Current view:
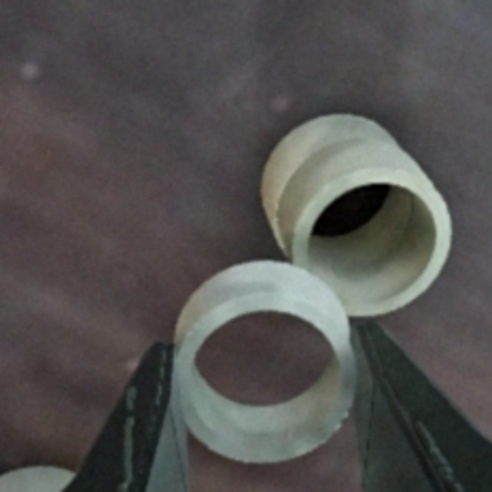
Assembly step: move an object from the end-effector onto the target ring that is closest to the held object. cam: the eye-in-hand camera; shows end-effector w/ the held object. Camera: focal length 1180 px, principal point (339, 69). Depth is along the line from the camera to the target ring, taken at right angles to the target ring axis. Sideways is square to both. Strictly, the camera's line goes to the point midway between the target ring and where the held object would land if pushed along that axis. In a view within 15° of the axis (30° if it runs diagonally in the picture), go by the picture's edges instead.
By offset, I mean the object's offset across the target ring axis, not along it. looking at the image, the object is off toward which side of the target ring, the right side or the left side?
the left side
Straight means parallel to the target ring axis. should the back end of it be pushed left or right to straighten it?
right
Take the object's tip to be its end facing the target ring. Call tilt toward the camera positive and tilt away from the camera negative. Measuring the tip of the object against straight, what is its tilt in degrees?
-8°
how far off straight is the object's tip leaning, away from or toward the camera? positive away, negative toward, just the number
+8°
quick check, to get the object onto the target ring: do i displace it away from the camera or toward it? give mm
toward the camera, 1.6 mm
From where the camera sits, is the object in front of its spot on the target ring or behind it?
behind
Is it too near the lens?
No
